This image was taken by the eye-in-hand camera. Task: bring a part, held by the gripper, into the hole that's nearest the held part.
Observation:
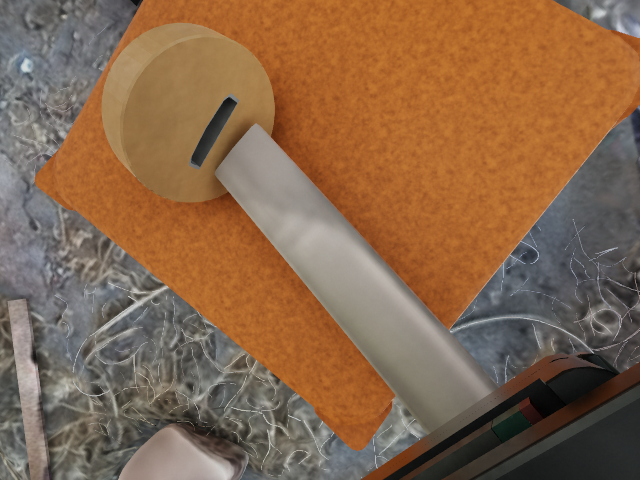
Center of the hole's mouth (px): (212, 132)
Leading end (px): (235, 149)
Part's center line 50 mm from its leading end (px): (310, 237)
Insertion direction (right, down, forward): [-0.72, -0.57, 0.40]
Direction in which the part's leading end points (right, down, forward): [-0.64, -0.74, 0.21]
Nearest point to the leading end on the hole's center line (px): (218, 136)
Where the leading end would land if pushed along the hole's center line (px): (230, 145)
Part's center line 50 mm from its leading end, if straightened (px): (322, 213)
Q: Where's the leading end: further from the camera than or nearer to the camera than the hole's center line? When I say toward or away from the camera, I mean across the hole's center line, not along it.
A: Further
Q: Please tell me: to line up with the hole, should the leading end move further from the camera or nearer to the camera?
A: Nearer
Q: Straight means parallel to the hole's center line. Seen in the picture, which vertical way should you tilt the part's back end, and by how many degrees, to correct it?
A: Up, 12°
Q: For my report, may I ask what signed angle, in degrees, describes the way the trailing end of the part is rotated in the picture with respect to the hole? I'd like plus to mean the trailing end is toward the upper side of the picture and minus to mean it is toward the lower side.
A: -12°
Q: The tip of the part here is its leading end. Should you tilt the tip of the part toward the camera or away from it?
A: away
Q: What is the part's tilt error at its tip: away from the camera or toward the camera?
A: The tip is off by 10° toward the camera.
